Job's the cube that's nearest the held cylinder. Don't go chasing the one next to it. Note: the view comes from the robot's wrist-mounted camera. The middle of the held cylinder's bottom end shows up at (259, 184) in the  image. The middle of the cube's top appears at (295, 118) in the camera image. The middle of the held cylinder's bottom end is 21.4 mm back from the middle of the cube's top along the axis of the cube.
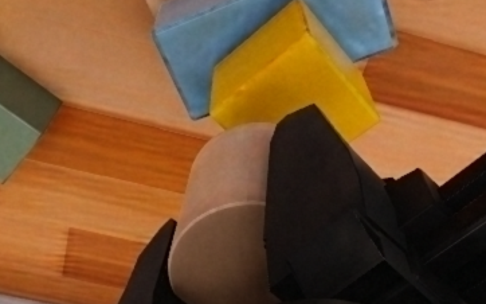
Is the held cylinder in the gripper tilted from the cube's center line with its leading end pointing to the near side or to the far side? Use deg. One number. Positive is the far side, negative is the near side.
+2

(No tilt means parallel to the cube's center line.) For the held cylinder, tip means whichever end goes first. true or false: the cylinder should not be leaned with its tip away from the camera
true

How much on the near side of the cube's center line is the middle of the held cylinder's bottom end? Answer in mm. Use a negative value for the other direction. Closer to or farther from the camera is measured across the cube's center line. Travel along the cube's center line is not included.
-3.6

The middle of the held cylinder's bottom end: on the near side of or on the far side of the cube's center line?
far side

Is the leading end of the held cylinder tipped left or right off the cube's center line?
right
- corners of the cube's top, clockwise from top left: (206, 114), (308, 31), (383, 122), (283, 192)
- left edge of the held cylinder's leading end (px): (190, 190)
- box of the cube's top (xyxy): [206, 31, 383, 192]
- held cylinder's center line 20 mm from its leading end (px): (257, 240)
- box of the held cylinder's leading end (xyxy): [189, 120, 330, 241]
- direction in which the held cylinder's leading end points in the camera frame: [0.08, -0.52, 0.85]
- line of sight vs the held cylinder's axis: 30°
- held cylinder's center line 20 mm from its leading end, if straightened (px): (262, 244)
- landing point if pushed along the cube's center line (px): (257, 136)
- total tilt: 3°
